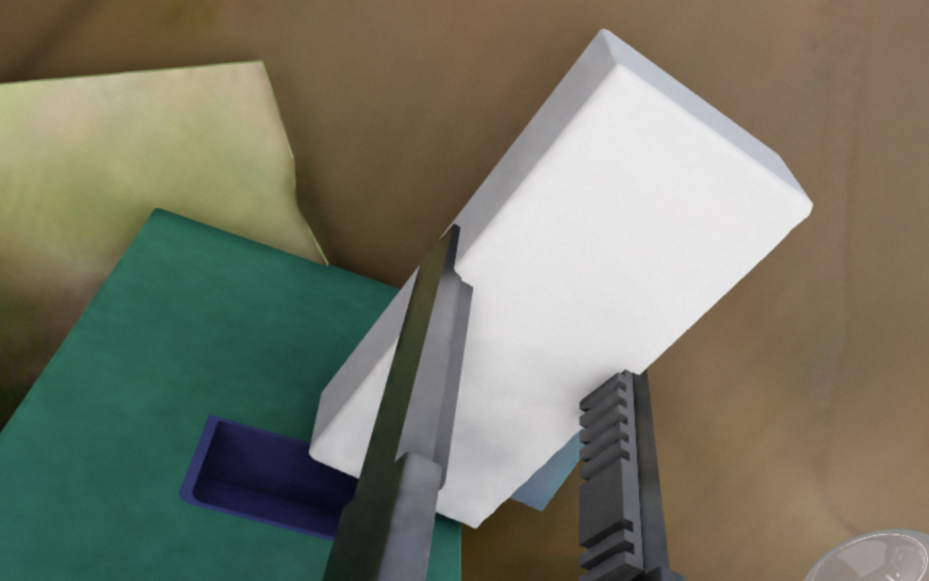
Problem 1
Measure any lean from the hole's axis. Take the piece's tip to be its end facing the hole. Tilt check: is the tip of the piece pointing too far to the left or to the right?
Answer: left

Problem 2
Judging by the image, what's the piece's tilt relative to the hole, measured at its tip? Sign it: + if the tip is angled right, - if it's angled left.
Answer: -10°

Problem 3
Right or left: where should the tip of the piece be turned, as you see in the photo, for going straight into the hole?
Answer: right

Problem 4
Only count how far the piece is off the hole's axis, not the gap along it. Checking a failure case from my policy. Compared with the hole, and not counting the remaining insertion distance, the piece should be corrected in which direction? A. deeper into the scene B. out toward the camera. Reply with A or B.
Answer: B

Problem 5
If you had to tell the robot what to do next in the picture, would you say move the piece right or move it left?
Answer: I'd say move it left.
